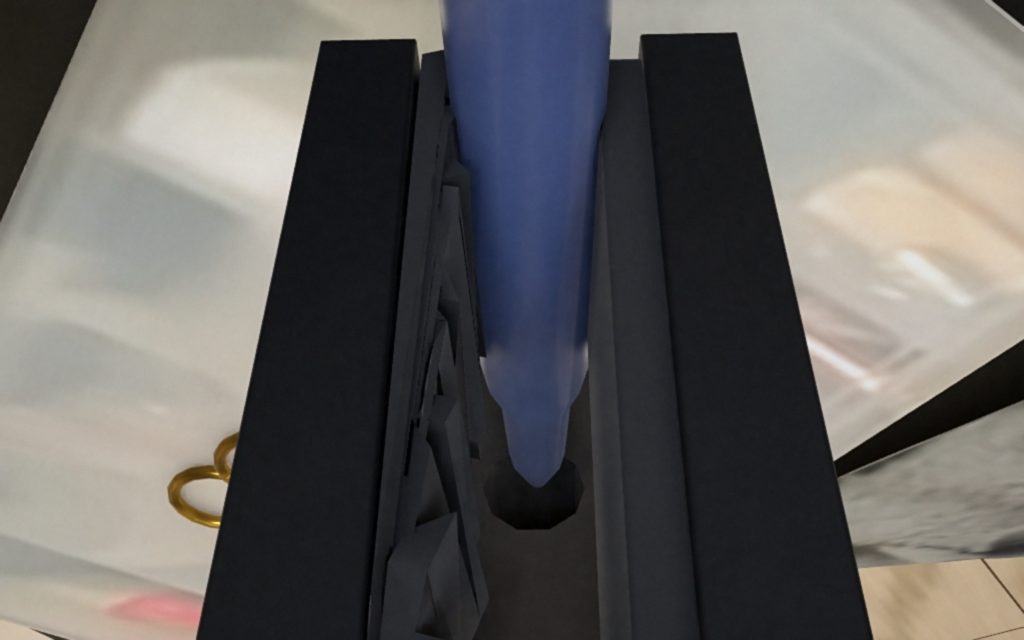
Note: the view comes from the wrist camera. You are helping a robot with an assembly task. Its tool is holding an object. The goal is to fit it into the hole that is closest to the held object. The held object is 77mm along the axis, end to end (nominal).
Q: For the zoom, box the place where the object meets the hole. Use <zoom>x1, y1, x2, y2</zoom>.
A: <zoom>400, 230, 810, 640</zoom>
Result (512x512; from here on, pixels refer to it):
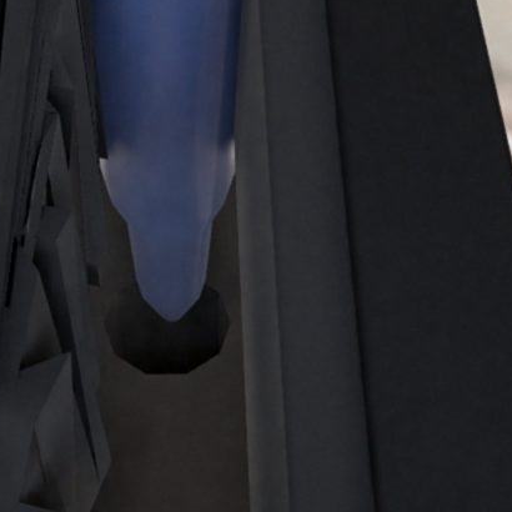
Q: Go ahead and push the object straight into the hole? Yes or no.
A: No. Swing the object's rear end 13 degrees further from the camera, pivoting on its leading end. Then slide it straight in.
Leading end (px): (171, 311)
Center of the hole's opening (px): (167, 322)
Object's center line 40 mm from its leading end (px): (166, 75)
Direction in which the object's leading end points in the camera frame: [0.03, 0.52, 0.86]
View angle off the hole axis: 35 degrees
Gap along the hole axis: 2 mm
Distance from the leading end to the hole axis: 1 mm
